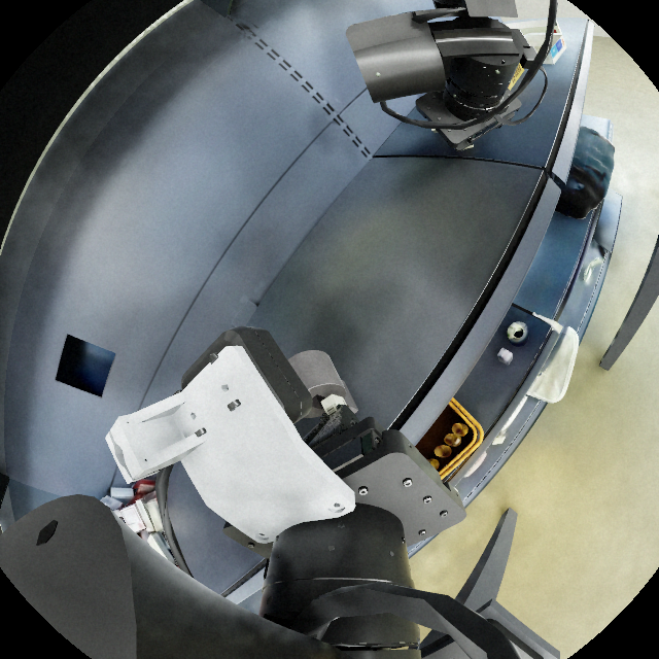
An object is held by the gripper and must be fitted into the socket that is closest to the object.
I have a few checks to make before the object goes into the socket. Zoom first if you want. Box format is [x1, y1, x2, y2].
[270, 340, 380, 450]
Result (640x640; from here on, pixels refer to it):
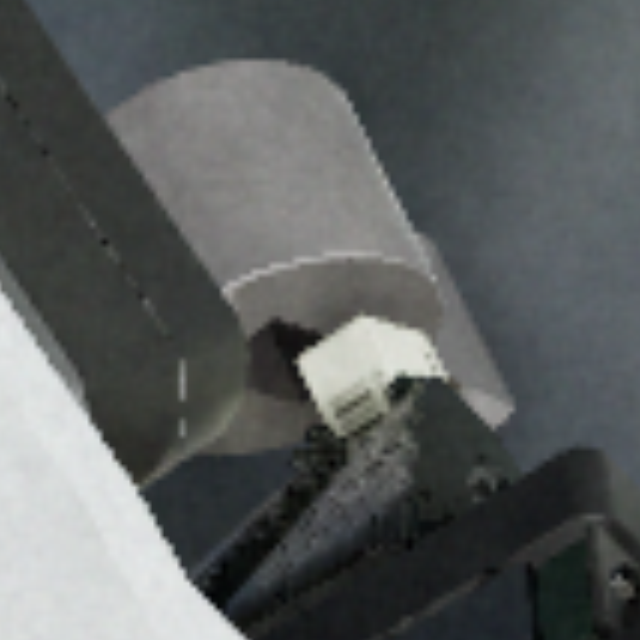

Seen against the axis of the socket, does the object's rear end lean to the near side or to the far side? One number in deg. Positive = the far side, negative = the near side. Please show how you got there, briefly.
If it were straight, the object would be seen about 60° from end-on
It's seen about 69° from end-on
Its rear end leans 69 - 60 = 9° to the far side, so its leading end points to the near side
So: 9

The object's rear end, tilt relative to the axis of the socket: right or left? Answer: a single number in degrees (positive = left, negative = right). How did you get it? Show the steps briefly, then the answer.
Leading end at (360, 345)
10 mm back along its center line: (393, 411)
If it were straight, that would be at (388, 408)
The difference has a component of 3.7 px right
At about 8.09 px/mm, that's 3.7 / 8.09 = 0.5 mm
Its rear end leans asin(0.5 / 10) = 3° that way, so its leading end points left
So: -3

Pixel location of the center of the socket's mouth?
(288, 363)

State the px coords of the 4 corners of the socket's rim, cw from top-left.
(203, 375), (273, 317), (370, 351), (301, 405)

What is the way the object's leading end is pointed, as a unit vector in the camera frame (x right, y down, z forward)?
[-0.41, -0.72, 0.56]

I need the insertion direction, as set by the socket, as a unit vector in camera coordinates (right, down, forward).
[-0.34, -0.64, 0.69]

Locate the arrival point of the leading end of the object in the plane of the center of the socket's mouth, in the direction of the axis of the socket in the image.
(349, 319)

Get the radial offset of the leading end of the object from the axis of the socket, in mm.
10.5 mm
